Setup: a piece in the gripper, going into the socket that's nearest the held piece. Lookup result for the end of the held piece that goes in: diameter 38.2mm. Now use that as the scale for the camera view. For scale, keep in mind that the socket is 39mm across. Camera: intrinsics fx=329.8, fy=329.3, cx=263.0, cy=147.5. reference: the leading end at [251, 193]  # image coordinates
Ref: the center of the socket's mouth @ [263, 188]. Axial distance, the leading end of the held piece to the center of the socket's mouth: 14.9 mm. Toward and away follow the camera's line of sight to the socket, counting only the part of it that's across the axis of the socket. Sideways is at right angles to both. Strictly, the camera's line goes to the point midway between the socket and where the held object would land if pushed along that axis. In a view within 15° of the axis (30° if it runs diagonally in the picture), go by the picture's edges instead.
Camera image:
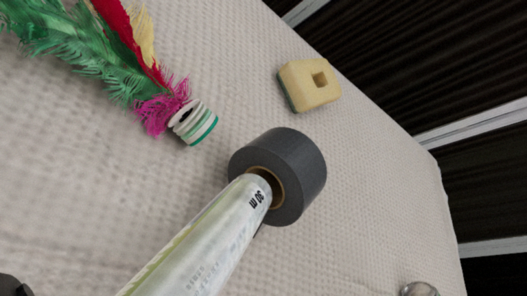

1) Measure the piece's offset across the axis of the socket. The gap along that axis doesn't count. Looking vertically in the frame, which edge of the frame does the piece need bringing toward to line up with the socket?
The bottom edge
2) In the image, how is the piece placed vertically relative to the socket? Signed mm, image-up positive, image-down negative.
+3.2 mm
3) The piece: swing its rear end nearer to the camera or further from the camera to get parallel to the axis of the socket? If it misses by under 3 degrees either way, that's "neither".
Further
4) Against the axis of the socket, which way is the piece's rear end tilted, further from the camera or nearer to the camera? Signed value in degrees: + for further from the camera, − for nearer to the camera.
-19
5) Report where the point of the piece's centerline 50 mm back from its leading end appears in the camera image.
[230, 220]
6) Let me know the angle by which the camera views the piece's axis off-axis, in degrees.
29 degrees
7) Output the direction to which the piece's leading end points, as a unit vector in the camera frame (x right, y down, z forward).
[0.26, -0.26, 0.93]
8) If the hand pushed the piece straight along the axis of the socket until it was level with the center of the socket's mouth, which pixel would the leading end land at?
[261, 184]
